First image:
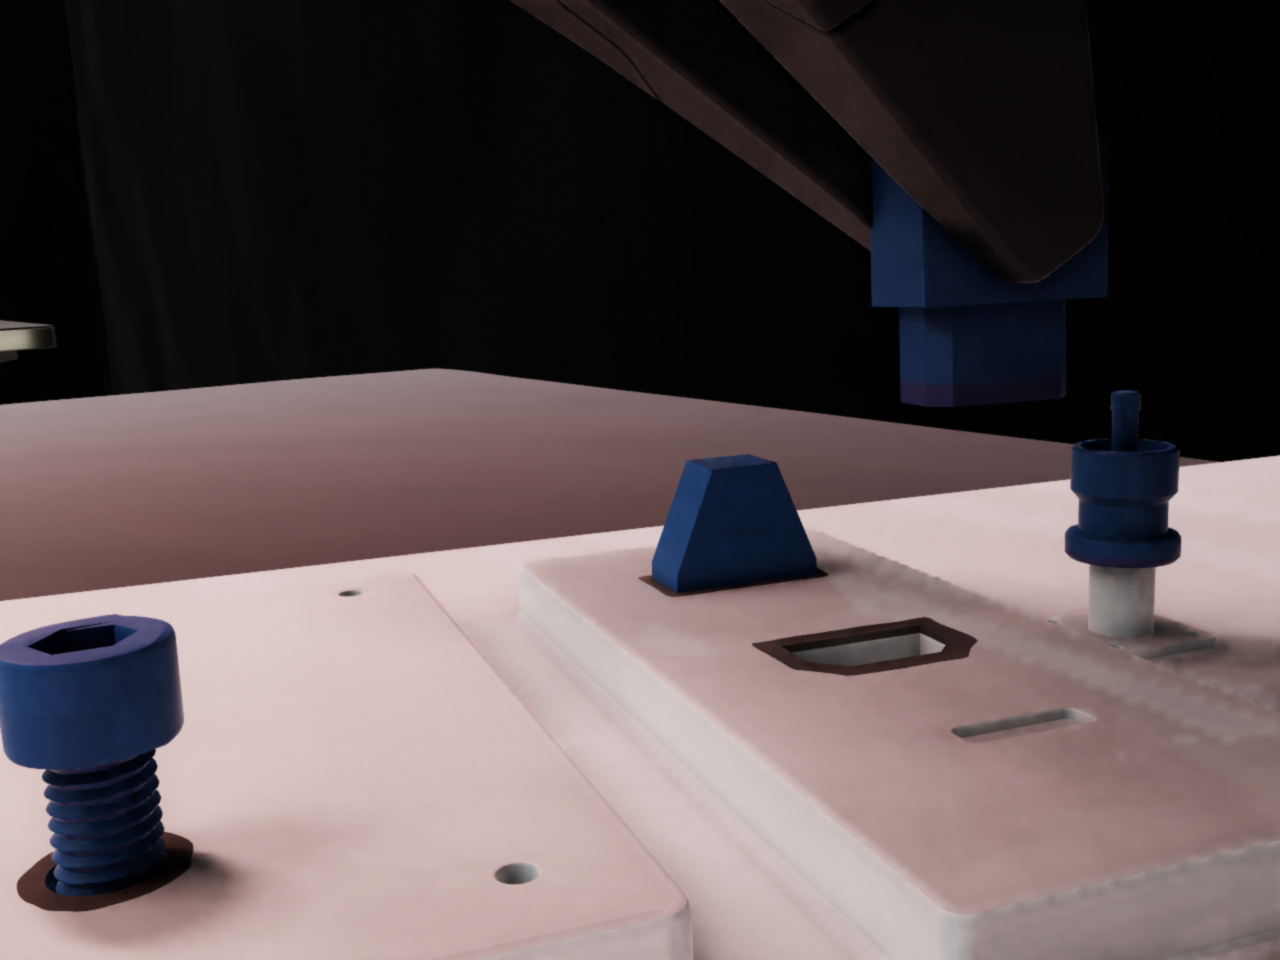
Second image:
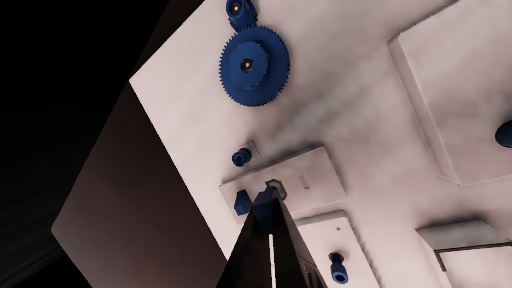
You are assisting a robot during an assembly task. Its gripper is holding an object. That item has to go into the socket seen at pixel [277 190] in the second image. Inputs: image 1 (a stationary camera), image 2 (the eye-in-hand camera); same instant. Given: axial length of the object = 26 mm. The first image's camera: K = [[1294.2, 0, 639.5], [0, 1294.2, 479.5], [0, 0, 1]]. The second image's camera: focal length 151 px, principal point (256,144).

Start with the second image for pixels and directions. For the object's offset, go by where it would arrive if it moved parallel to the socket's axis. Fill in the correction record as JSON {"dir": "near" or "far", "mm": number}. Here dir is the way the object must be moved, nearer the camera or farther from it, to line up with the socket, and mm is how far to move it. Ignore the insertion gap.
{"dir": "far", "mm": 12.4}
